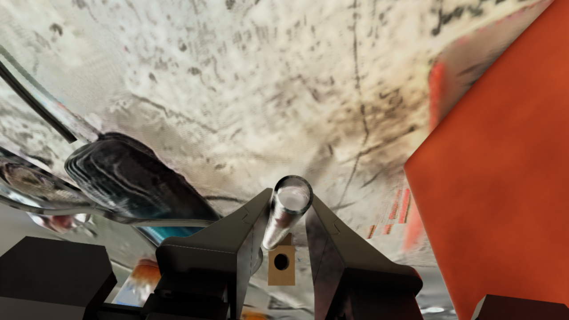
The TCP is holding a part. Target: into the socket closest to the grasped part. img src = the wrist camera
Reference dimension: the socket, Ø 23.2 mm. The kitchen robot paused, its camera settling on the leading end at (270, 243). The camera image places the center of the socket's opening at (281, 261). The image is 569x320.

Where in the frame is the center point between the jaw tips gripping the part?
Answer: (292, 195)
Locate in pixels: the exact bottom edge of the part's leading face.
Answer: (270, 251)
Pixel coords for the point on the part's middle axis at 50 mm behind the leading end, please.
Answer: (272, 238)
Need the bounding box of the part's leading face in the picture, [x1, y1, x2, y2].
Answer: [262, 235, 277, 251]
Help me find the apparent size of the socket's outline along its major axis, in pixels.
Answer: 17 px
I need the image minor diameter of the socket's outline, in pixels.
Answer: 15 px
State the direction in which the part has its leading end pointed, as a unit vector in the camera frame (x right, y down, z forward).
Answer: [-0.10, 0.41, 0.90]
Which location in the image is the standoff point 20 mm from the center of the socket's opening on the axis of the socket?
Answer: (283, 261)
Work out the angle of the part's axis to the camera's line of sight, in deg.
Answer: 6°
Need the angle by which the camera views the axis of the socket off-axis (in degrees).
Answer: 4°
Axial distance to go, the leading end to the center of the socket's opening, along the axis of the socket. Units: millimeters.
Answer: Hard to tell from nearly end-on: about 0 to 26 mm. A look from the side would settle it.
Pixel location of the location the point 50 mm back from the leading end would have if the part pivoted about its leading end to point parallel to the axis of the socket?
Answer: (271, 240)
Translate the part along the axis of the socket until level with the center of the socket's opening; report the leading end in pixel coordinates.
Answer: (269, 243)
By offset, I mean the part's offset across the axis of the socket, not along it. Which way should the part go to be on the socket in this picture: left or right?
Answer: right
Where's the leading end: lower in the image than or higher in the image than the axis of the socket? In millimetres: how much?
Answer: Higher, 25.1 mm
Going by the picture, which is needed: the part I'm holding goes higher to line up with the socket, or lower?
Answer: lower
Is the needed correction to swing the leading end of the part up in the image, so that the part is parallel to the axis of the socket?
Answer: Yes
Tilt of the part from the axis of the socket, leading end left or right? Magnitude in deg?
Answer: Left, 1°
